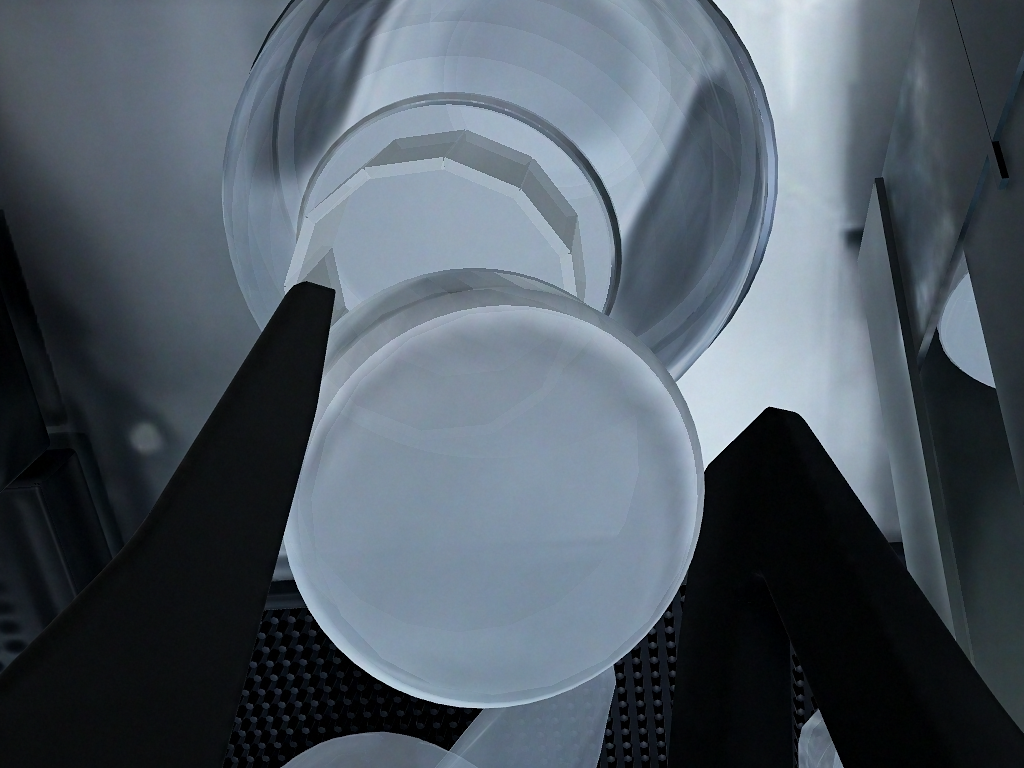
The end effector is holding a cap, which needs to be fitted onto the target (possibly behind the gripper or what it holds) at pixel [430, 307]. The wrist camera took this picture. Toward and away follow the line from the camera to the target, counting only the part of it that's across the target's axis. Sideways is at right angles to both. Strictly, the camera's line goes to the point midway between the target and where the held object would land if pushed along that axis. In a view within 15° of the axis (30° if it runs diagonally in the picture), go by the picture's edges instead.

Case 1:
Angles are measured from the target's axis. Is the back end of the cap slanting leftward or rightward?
It slants rightward.
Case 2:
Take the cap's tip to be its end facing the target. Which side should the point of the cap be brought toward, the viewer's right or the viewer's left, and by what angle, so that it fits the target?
The viewer's right, 12°
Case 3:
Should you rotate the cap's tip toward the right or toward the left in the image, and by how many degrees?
Toward the right, 12°
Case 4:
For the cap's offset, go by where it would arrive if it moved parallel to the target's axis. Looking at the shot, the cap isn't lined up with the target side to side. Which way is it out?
Right
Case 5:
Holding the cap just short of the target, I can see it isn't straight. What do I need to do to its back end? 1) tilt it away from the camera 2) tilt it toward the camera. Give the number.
1
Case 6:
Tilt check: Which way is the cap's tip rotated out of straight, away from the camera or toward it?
The tip is rotated 22° away from the camera.
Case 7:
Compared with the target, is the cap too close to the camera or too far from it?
Too far
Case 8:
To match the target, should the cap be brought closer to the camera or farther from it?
Closer
